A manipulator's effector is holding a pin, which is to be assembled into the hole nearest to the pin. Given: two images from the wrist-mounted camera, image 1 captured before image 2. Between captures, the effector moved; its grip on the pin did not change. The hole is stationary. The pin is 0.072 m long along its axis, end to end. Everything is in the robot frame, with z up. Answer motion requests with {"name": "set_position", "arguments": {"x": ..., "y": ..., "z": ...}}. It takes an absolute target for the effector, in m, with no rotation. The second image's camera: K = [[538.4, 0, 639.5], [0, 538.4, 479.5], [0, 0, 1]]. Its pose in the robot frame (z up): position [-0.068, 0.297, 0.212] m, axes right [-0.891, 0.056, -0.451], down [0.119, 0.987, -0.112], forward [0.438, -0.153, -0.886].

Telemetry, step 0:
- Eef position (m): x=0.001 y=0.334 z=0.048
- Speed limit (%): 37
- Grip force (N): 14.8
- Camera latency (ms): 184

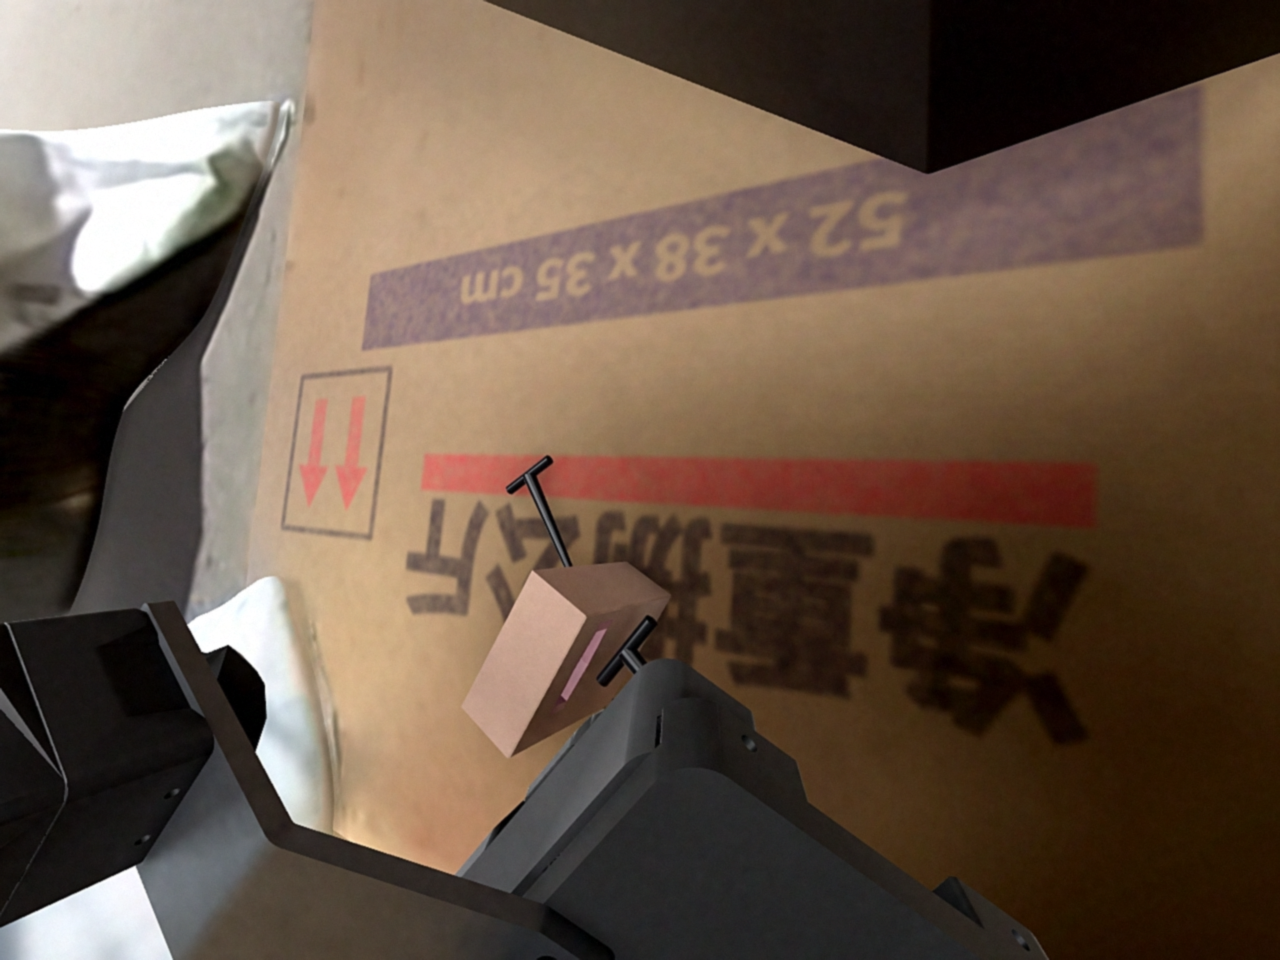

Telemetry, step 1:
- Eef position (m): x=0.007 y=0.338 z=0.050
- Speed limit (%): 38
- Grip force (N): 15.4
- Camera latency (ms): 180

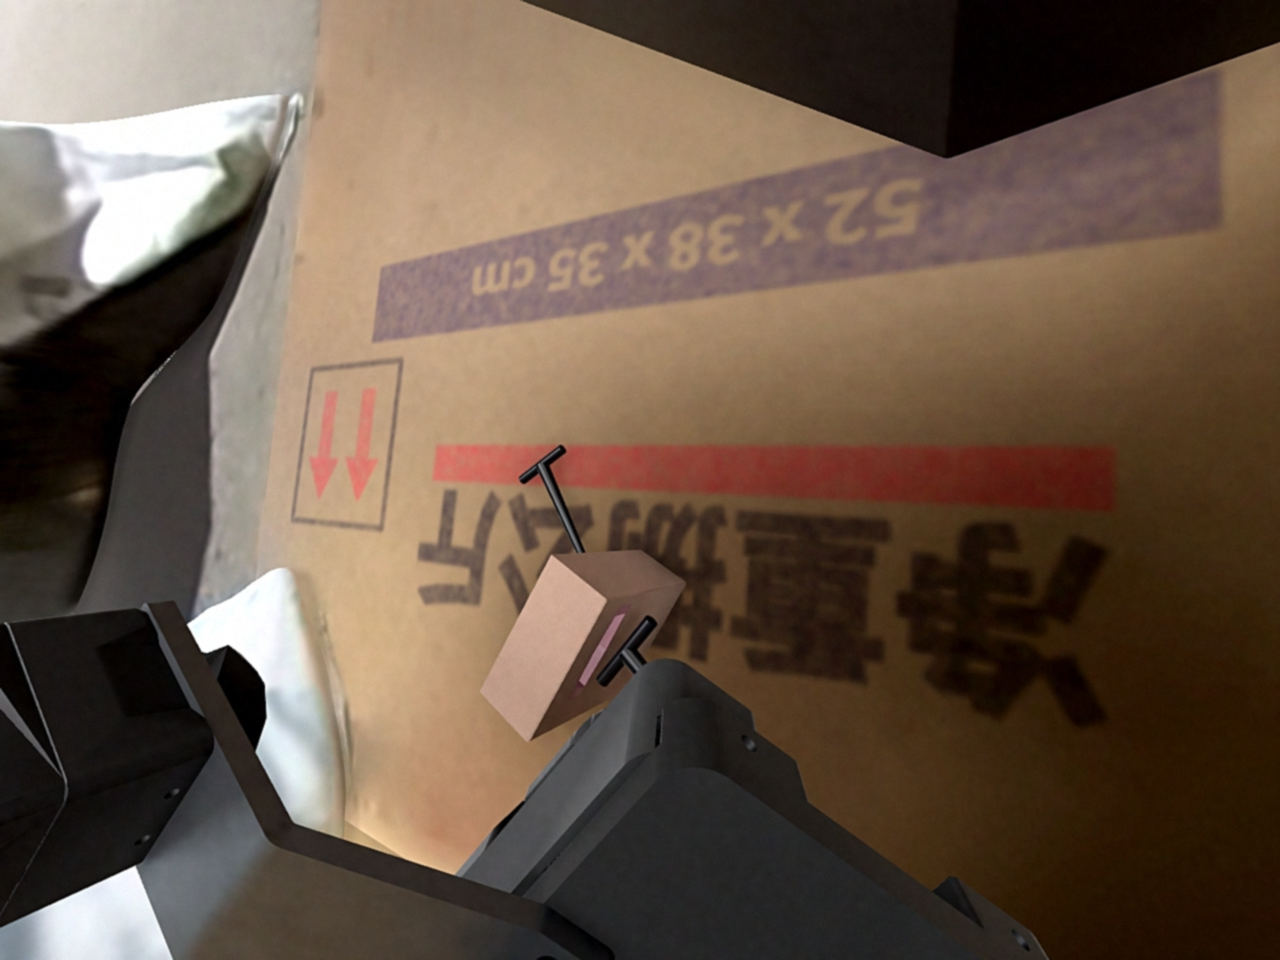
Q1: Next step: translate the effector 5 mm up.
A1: {"name": "set_position", "arguments": {"x": 0.007, "y": 0.338, "z": 0.055}}

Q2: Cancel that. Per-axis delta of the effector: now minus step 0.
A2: x=0.006 y=0.004 z=0.002

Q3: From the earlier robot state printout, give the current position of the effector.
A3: x=0.007 y=0.338 z=0.050
